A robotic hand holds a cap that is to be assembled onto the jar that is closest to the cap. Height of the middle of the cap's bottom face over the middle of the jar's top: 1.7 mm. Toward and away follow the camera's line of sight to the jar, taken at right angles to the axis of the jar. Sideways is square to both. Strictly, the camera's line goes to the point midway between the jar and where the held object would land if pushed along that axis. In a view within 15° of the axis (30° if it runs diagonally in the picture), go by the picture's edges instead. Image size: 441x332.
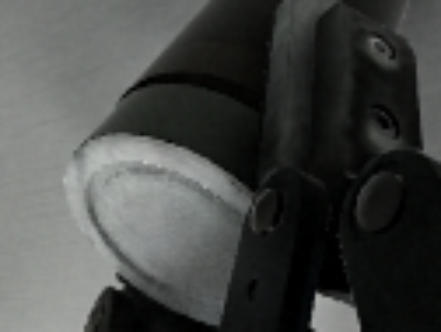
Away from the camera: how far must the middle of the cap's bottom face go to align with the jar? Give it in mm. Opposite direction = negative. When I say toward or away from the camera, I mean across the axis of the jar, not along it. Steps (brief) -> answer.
Leading end at [212, 184], jar at [214, 174]
Gap along the axis ≈ 1.7 mm
Pushed straight on, it lands at [216, 177]
Its miss has a component of 2.0 px farther from the camera
Scale that way ≈ 3.97 px/mm
Offset = 2.0 / 3.97 = 0.5 mm
Answer: -0.5
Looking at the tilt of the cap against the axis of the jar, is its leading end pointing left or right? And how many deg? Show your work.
Leading end at [212, 184]
10 mm back along its center line: [183, 228]
If it were straight, that would be at [186, 226]
The difference has a component of 1.7 px left
At about 6.5 px/mm, that's 1.7 / 6.5 = 0.3 mm
Its tail end leans asin(0.3 / 10) = 2° that way, so its leading end points right
Answer: Right, 2°
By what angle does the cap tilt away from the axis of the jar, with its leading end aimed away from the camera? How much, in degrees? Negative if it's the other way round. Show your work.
Leading end at [212, 184]
10 mm back along its center line: [183, 228]
If it were straight, that would be at [186, 226]
The difference has a component of 2.8 px farther from the camera
At about 3.89 px/mm, that's 2.8 / 3.89 = 0.7 mm
Its tail end leans asin(0.7 / 10) = 4° that way, so its leading end points closer to the camera
Answer: -4
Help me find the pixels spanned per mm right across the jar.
6.0
